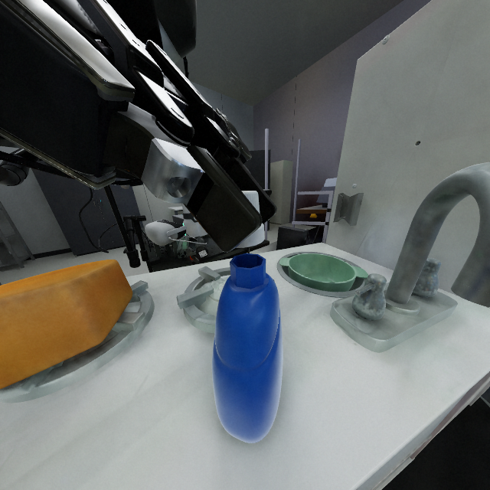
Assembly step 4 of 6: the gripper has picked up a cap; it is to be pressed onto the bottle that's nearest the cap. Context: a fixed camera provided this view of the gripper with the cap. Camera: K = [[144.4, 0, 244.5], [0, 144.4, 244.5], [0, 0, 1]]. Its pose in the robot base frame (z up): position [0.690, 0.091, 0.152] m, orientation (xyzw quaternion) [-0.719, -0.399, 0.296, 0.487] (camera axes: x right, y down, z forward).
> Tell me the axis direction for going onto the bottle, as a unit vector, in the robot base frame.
[0.00, 0.00, -1.00]
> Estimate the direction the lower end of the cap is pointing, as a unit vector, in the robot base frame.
[-0.01, 0.01, -1.00]
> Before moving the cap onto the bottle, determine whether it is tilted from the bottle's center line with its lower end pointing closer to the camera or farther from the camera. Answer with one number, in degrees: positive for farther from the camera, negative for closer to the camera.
1
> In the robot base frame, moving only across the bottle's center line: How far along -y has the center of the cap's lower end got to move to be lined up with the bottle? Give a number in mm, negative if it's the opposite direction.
-2.6
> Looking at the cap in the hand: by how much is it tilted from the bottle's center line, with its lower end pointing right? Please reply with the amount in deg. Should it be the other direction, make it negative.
0
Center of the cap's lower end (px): (240, 239)
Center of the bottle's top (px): (248, 260)
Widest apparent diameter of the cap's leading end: 48 px
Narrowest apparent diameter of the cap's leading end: 16 px
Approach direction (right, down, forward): [0.04, 0.94, 0.35]
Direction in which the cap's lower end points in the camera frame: [0.04, 0.93, 0.36]
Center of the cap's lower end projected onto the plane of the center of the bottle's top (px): (241, 259)
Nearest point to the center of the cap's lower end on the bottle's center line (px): (247, 239)
